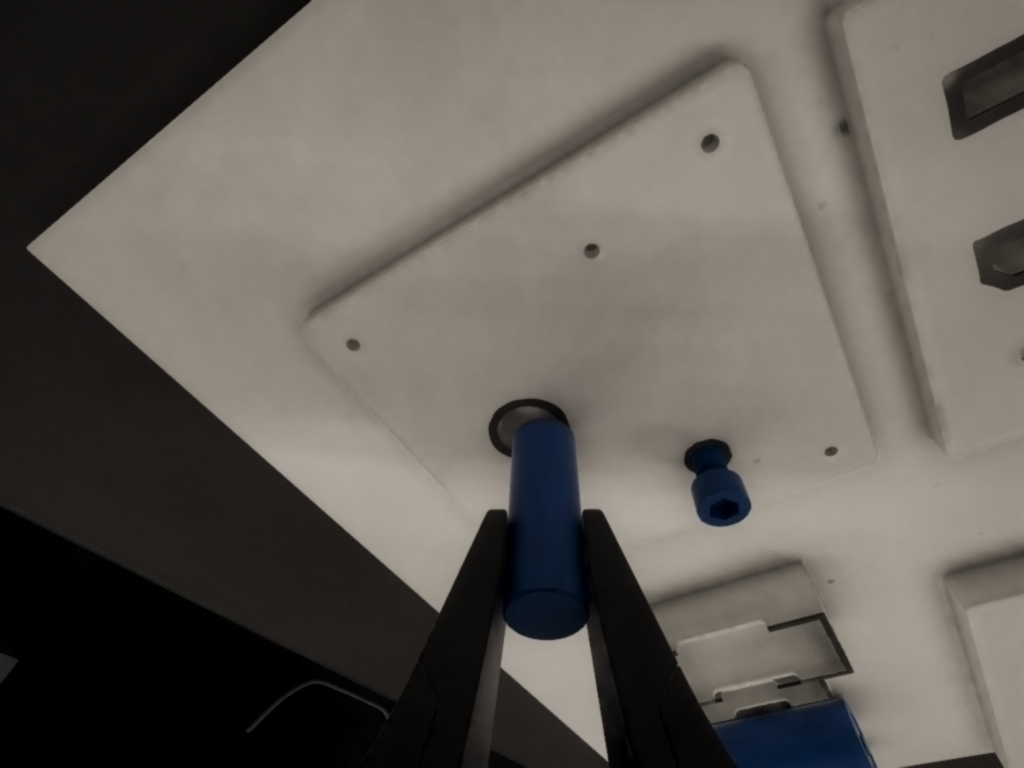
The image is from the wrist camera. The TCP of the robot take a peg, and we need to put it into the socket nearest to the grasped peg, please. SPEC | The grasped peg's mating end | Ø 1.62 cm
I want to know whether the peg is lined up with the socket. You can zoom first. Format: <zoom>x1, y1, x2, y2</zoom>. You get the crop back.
<zoom>340, 330, 650, 640</zoom>
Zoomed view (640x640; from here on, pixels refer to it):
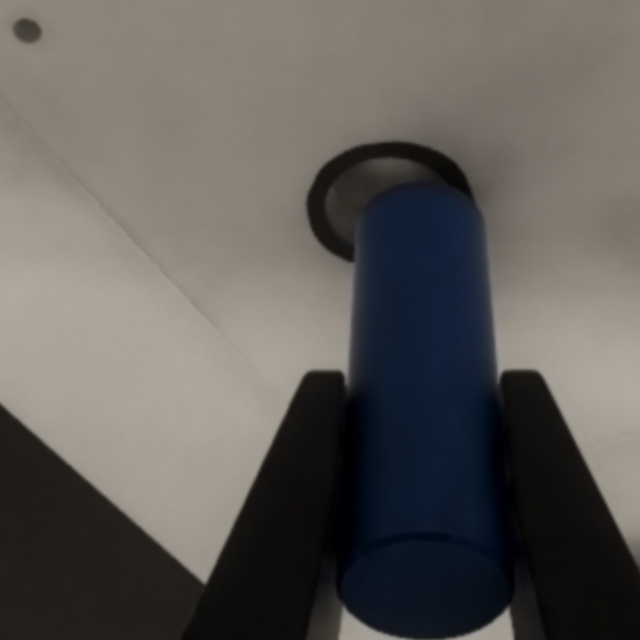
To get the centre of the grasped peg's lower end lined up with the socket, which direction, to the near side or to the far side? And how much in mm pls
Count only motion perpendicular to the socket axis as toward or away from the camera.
Far side, 1.7 mm
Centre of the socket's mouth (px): x=390, y=209
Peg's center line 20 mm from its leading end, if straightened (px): x=420, y=348
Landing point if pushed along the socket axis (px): x=421, y=200
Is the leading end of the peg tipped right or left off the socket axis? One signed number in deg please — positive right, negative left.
0
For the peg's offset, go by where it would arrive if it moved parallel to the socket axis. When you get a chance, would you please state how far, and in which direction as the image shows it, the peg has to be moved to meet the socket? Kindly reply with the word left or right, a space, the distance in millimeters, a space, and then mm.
left 3.9 mm
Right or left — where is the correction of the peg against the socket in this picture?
Left
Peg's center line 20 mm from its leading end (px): x=422, y=346
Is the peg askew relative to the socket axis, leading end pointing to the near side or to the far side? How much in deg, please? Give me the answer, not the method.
Far side, 1 degree
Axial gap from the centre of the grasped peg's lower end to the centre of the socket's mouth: 5.7 mm
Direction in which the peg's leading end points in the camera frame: [0.04, -0.56, 0.82]
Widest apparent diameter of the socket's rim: 132 px
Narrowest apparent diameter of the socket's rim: 101 px
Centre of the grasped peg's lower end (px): x=421, y=229
